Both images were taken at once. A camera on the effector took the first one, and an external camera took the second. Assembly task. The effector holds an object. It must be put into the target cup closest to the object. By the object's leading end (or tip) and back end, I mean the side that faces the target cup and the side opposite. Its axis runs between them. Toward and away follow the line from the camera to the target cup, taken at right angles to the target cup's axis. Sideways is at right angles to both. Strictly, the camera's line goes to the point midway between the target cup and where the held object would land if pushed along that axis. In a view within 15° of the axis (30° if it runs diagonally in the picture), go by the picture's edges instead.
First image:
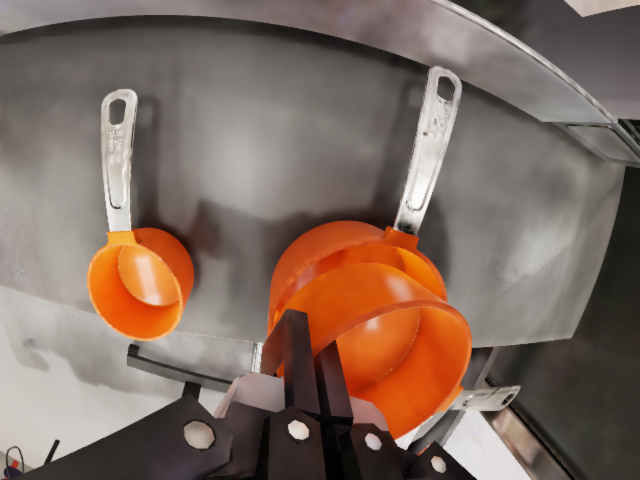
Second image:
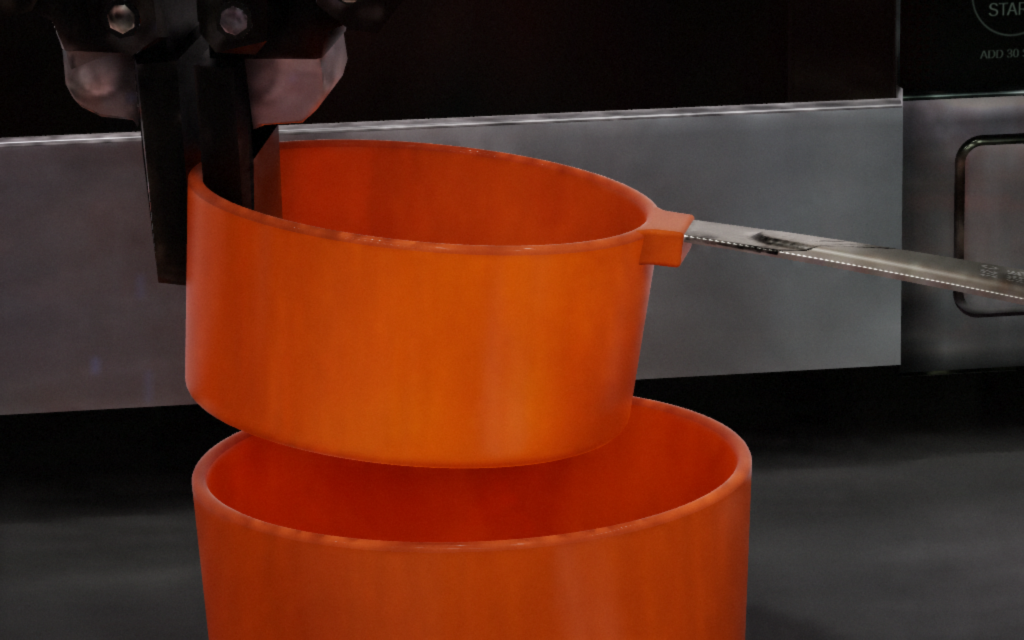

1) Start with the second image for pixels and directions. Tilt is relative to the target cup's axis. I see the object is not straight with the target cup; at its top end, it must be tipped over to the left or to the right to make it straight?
It must be tipped to the left.

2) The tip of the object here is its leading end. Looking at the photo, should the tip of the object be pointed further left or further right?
It should be pointed further right.

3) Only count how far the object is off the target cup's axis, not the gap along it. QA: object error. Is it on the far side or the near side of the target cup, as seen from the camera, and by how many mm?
Far side, 1 mm

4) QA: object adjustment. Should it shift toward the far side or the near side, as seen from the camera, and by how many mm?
Near side, 1 mm

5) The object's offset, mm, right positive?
-10 mm

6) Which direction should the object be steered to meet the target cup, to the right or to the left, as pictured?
It should be steered to the right.

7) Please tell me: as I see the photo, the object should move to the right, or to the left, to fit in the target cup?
To the right
